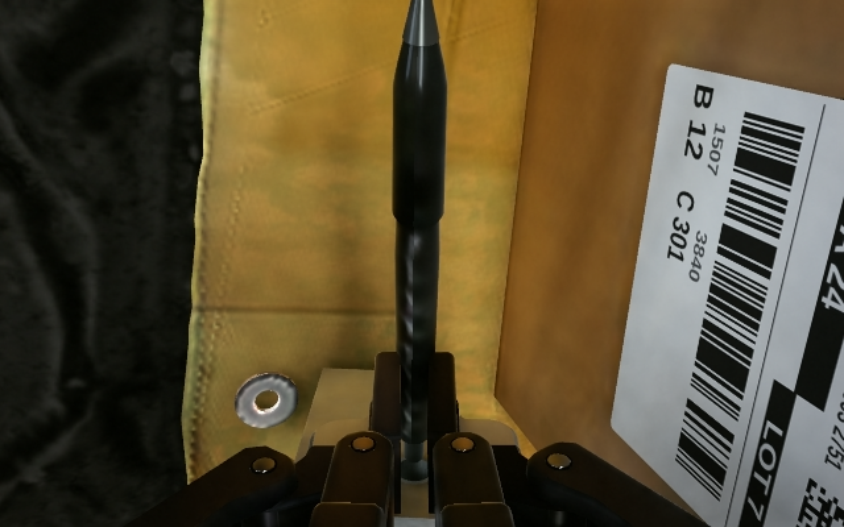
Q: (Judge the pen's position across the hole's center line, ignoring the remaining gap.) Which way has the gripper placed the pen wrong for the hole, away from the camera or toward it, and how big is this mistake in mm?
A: Away from the camera, 4 mm.
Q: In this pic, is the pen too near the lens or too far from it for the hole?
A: Too far
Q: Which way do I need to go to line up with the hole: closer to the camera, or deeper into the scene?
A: Closer to the camera.
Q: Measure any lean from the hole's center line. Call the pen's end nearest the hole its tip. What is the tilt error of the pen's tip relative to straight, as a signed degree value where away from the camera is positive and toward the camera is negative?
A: +22°
